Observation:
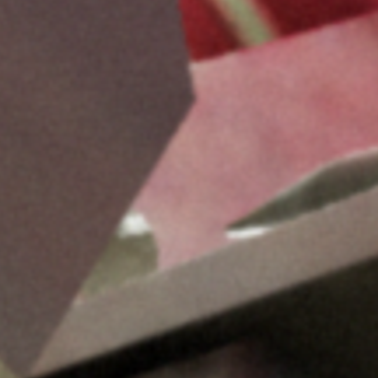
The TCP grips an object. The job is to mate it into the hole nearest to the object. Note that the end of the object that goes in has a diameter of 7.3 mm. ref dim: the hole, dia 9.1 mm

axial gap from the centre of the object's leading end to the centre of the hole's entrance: 13 mm
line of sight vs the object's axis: 39 deg
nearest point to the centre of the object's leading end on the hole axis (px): (193,238)
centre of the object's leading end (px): (228,231)
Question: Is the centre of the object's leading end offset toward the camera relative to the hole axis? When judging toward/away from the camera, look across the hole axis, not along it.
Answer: no
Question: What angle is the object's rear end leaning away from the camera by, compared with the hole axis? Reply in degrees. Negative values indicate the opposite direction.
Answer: 6
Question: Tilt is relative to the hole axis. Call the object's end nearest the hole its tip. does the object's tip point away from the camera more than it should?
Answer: no
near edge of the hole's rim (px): (67,264)
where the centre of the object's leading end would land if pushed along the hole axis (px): (146,248)
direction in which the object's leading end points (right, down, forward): [-0.62, 0.16, 0.77]
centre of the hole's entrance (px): (112,254)
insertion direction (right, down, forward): [-0.54, 0.12, 0.83]
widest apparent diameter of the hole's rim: 107 px
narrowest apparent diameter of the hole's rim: 91 px
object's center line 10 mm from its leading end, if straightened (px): (295,217)
